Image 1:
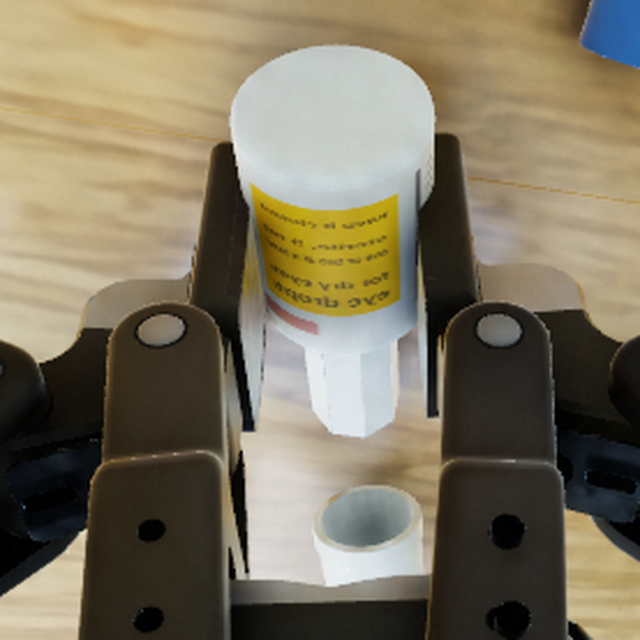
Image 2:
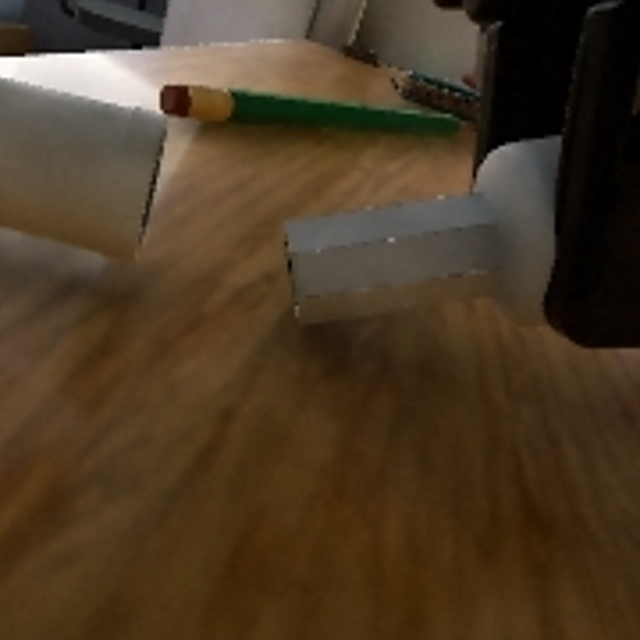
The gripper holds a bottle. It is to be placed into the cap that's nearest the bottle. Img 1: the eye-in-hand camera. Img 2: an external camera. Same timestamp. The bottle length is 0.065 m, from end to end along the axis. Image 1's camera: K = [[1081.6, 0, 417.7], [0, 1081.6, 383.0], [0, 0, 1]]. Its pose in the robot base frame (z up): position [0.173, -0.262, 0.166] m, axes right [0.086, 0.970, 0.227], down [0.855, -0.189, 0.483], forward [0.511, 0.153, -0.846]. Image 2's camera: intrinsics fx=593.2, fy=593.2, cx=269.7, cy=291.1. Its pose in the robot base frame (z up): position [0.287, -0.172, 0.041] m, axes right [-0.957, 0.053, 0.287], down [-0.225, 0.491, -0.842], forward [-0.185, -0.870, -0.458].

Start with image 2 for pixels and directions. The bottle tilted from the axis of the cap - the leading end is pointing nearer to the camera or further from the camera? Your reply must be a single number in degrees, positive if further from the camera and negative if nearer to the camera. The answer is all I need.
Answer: 9
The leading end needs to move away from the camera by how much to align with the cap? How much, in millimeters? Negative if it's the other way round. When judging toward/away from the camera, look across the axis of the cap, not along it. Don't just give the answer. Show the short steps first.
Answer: Image 2: leading end at (290, 272), cap at (151, 191)
Image 1: leading end at (356, 401), cap at (366, 517)
Let g be the gap along the axis, d the offset away from image 2's camera, and s the offset downward in image 2
s ≈ 5.9 mm
In image 2 it looks 20.5 mm out along the axis: 1.0 g + 0.04 d = 20.5
In image 1 it looks 1.0 mm across the axis (right is positive): -0.95 d + 0.3 s = 1.0
Solving: g = 20.5 mm, d = 0.8 mm
=> -0.8
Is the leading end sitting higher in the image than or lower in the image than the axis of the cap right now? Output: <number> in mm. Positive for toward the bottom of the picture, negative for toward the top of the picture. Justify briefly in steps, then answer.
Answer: Leading end at (290, 272), cap at (151, 191)
Gap along the axis ≈ 20.5 mm
Pushed straight in, it lands at (141, 236)
Its miss has a component of 45.9 px toward the bottom of the picture
Scale that way ≈ 7.73 px/mm
Offset = 45.9 / 7.73 = 5.9 mm
=> 5.9
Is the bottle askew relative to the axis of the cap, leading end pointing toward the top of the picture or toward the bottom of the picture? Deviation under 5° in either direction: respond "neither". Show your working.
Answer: Leading end at (290, 272)
30 mm back along its center line: (507, 239)
If it were straight, that would be at (485, 319)
The difference has a component of 81.4 px toward the top of the picture
At about 7.1 px/mm, that's 81.4 / 7.1 = 11.5 mm
Its rear end leans asin(11.5 / 30) = 23° that way, so its leading end points toward the bottom of the picture
=> Down
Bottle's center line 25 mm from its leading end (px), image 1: (348, 309)
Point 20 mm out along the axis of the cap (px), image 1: (353, 422)
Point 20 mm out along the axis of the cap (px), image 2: (299, 229)
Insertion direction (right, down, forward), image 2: [-0.96, -0.22, -0.18]
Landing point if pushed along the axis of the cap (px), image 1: (369, 496)
